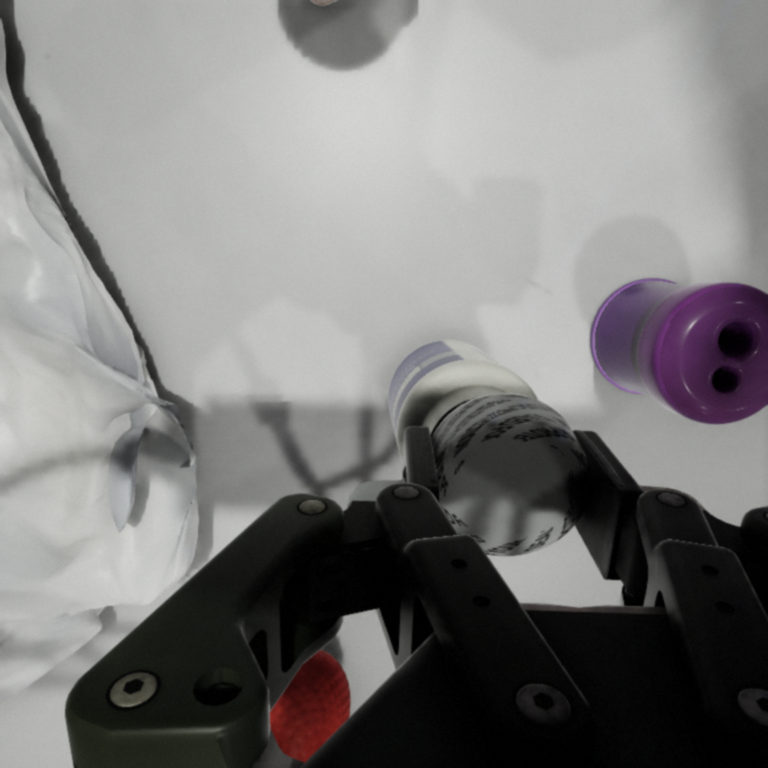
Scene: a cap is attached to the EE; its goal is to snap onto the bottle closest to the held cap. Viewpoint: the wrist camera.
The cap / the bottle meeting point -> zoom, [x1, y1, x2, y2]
[380, 290, 620, 530]
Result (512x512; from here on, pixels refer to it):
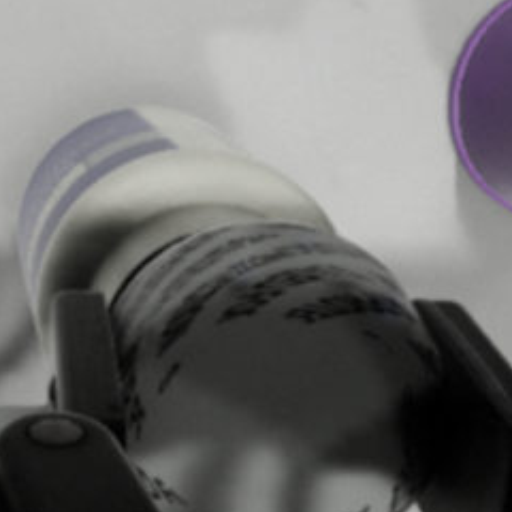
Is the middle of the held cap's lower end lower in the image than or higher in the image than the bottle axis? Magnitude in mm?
Higher, 1.3 mm
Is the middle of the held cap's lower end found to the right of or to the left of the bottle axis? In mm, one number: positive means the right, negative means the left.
2.2
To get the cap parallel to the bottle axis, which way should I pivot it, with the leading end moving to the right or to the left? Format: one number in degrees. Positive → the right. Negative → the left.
-3
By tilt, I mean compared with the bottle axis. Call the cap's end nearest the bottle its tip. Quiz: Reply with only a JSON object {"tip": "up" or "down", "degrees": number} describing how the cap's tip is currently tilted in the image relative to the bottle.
{"tip": "up", "degrees": 13}
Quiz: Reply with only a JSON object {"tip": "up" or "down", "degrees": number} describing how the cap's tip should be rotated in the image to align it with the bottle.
{"tip": "down", "degrees": 13}
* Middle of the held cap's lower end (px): [255, 358]
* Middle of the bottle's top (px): [226, 353]
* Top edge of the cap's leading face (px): [266, 215]
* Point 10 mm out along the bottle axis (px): [243, 378]
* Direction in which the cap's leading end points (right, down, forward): [0.01, -0.40, 0.92]
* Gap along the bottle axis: 6.5 mm
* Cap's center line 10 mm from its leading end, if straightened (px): [274, 384]
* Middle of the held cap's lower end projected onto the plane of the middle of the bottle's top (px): [243, 343]
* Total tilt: 13°
